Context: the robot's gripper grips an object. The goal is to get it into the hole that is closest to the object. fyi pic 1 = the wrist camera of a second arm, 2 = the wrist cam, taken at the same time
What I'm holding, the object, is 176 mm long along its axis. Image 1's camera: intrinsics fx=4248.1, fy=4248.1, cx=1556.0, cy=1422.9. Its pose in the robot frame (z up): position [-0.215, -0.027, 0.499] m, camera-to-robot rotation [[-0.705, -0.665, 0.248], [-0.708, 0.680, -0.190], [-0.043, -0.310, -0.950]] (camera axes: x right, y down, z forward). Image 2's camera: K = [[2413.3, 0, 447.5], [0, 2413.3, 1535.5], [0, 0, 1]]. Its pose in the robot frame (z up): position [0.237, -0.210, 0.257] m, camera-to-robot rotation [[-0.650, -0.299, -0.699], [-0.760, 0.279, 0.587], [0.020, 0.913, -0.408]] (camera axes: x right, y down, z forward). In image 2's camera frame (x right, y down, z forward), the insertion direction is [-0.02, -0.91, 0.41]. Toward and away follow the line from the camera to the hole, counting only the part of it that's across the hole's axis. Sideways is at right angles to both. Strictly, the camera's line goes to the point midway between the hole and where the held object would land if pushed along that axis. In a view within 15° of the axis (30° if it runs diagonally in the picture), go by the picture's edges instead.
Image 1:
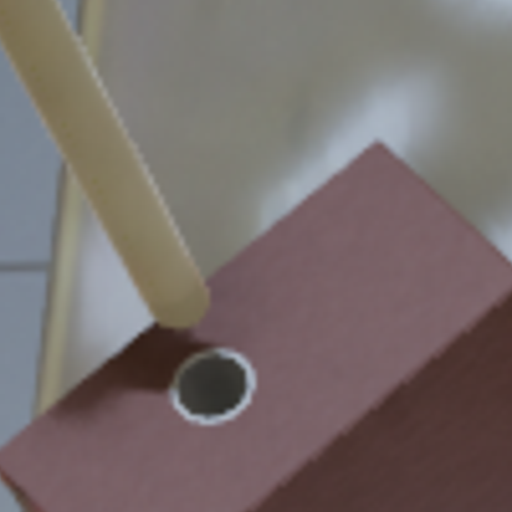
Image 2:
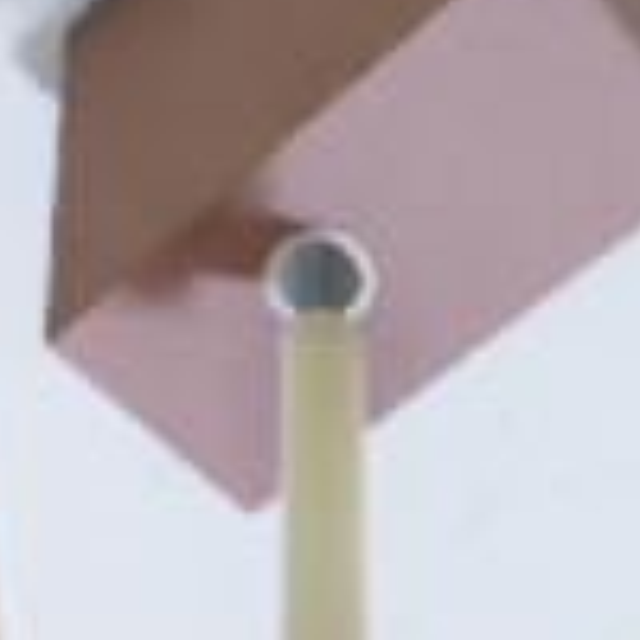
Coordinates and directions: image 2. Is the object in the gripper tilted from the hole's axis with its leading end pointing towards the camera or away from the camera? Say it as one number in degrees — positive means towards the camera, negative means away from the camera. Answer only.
-4
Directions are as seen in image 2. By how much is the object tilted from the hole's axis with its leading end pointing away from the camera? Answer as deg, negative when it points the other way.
4
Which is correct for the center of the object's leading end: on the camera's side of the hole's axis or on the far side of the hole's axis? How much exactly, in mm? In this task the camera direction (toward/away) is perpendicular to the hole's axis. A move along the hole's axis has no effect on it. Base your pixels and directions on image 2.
3.3 mm to the camera's side
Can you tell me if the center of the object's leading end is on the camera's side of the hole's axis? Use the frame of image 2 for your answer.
yes
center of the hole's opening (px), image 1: [212, 386]
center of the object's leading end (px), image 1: [184, 311]
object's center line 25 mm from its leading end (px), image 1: [112, 177]
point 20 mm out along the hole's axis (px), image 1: [154, 295]
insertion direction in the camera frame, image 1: [0.04, 0.31, 0.95]
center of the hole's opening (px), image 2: [319, 280]
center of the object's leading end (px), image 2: [321, 334]
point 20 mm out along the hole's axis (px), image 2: [318, 428]
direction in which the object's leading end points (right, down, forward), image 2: [-0.03, -0.88, 0.47]
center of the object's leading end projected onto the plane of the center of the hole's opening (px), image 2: [321, 250]
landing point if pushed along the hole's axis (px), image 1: [216, 363]
